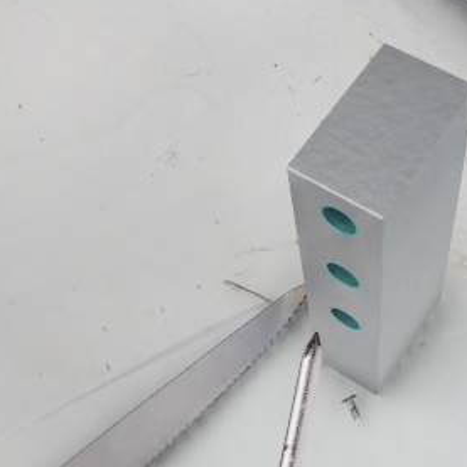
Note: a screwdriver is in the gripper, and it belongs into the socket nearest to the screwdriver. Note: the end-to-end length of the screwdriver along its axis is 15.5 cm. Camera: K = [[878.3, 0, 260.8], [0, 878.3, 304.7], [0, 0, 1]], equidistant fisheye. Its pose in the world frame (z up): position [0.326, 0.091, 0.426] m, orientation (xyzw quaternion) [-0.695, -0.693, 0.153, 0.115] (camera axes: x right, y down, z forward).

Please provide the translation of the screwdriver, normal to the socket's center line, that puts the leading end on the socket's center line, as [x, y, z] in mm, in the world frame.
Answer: [-1.6, -2.3, 0.4]
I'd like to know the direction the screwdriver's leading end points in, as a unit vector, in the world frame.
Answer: [-0.97, 0.21, 0.09]
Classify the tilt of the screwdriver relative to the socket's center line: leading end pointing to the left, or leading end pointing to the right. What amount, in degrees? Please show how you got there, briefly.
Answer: Leading end at (317, 332)
20 mm back along its center line: (299, 419)
If it were straight, that would be at (266, 404)
The difference has a component of 35.7 px to the right
At about 4.58 px/mm, that's 35.7 / 4.58 = 7.8 mm
Its rear end leans asin(7.8 / 20) = 23° that way, so its leading end points to the left
So: Left, 23 deg
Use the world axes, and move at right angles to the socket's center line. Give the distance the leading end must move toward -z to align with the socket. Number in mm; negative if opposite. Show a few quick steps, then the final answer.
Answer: Move to the right ≈ -2.8 mm, along [0.55, 0.81, -0.20]
Move further from the camera ≈ 0.2 mm, along [-0.11, -0.17, -0.98]
z: -2.8 × -0.2 + 0.2 × -0.98 = 0.4 mm
So: -0.4
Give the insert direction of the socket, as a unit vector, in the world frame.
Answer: [-0.82, 0.57, 0.00]
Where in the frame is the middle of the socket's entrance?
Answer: (342, 275)
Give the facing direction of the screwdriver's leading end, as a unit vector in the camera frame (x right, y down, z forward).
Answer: [0.21, -0.94, 0.27]
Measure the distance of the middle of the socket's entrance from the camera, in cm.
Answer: 20.2 cm
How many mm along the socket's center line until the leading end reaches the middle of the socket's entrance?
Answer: 14.8 mm
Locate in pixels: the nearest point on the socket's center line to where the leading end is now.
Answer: (306, 325)
